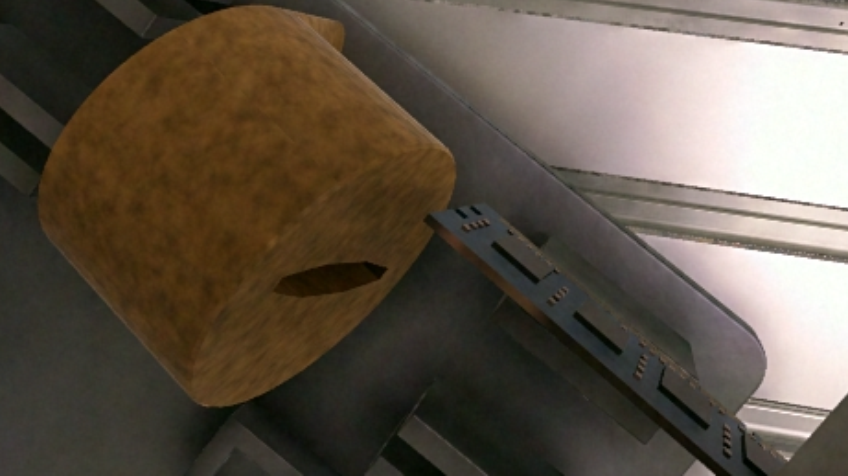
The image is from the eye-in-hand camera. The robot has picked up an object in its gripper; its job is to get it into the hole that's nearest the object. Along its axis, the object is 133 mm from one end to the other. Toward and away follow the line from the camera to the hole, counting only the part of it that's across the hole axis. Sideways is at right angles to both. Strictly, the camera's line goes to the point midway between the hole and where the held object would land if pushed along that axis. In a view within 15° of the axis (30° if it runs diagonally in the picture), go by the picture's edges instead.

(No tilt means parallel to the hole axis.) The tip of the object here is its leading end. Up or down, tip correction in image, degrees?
Up 2°
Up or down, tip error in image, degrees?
Down 2°
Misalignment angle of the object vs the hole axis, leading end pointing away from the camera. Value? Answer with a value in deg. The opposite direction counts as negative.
-6
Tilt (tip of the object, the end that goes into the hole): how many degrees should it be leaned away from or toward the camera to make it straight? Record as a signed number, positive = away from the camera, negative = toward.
6°
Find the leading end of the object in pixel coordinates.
[457, 210]
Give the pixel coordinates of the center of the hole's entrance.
[336, 278]
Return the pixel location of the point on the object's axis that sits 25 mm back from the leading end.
[586, 321]
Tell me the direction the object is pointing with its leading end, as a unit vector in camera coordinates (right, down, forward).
[-0.76, -0.63, 0.17]
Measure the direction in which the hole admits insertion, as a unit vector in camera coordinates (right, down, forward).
[-0.73, -0.62, 0.28]
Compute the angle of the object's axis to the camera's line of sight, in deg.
80
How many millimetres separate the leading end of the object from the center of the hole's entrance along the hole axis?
8.9 mm
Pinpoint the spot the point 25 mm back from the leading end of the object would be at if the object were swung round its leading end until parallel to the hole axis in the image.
[582, 324]
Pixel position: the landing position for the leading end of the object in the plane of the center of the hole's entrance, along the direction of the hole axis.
[415, 172]
